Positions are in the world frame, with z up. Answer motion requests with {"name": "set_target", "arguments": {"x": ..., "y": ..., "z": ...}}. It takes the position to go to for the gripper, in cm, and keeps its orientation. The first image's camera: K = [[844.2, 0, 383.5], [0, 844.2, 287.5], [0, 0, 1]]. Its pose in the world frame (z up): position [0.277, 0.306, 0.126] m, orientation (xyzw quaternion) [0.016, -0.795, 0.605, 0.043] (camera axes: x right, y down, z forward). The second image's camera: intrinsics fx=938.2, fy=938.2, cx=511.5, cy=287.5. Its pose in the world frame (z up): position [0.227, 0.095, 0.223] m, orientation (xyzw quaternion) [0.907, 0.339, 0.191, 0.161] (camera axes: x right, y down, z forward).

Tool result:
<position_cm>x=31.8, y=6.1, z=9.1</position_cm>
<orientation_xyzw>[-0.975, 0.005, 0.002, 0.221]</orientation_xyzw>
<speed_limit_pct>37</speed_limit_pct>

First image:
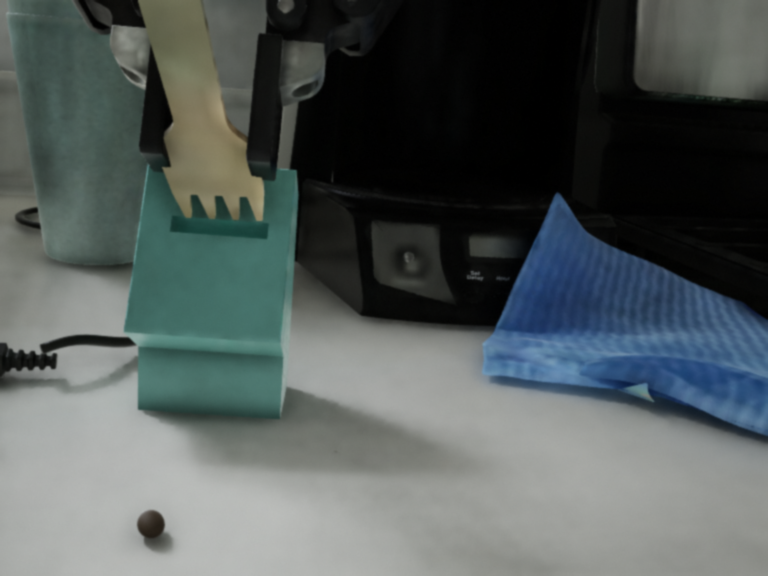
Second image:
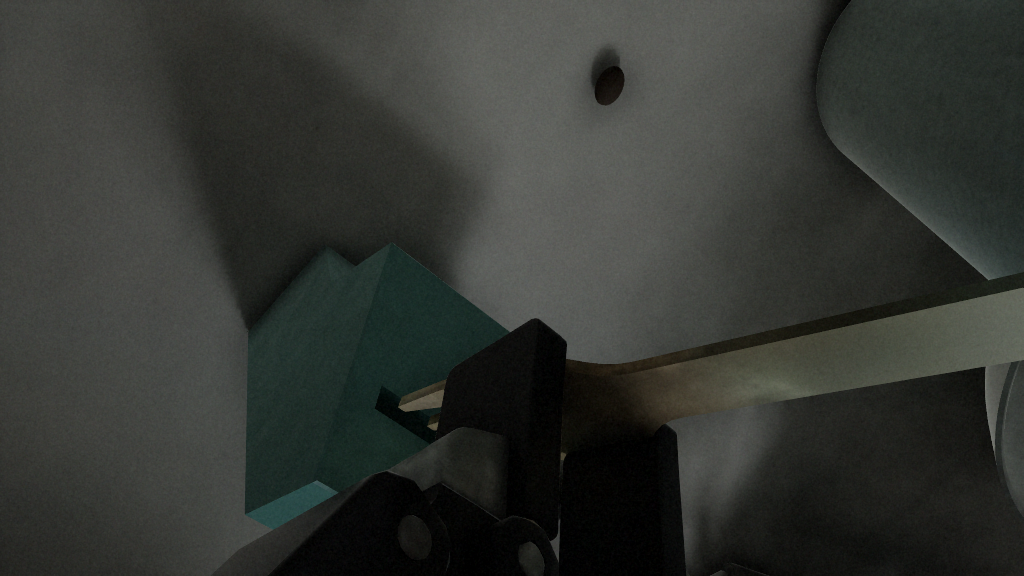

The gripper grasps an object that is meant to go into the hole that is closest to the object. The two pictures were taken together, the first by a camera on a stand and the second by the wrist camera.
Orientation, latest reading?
[-0.975, 0.005, 0.002, 0.221]
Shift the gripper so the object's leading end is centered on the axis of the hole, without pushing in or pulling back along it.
{"name": "set_target", "arguments": {"x": 32.0, "y": 6.2, "z": 8.9}}
